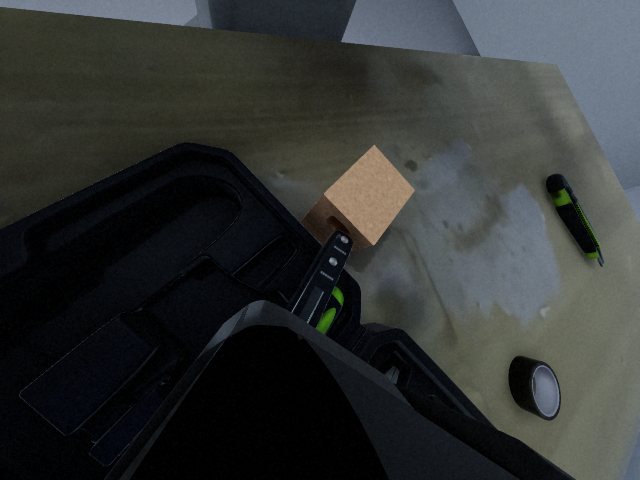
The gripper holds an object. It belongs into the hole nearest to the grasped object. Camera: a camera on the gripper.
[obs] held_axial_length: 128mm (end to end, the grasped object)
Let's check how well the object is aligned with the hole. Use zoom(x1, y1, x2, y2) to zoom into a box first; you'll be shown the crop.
zoom(290, 170, 430, 310)
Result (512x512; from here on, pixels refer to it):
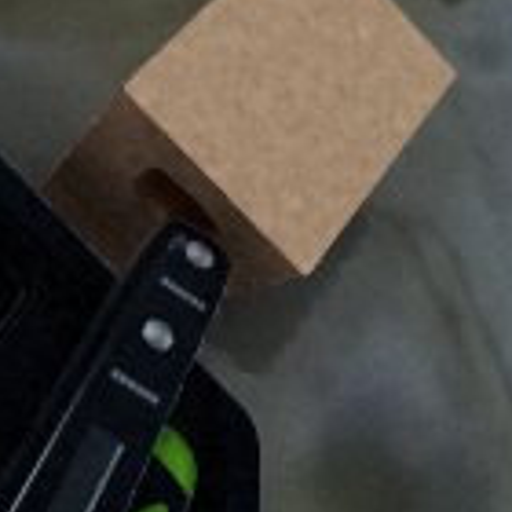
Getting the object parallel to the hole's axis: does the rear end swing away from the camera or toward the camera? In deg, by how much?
Toward, 2 degrees
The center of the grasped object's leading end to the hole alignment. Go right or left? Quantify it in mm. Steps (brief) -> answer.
Leading end at (197, 236), hole at (177, 209)
Gap along the axis ≈ 3.1 mm
Pushed straight in, it lands at (207, 223)
Its miss has a component of 32.0 px right
Scale that way ≈ 5.9 px/mm
Offset = 32.0 / 5.9 = 5.4 mm
Answer: Left, 5.4 mm
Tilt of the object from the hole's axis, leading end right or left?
Left
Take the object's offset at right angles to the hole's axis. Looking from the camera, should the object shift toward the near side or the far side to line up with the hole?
Far side
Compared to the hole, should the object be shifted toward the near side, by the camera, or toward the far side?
Toward the far side, 3.3 mm.
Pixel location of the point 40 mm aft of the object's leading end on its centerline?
(81, 457)
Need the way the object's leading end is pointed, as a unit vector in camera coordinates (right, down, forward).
[0.47, -0.81, 0.35]
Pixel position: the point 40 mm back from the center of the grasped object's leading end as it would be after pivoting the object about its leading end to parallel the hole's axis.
(36, 424)
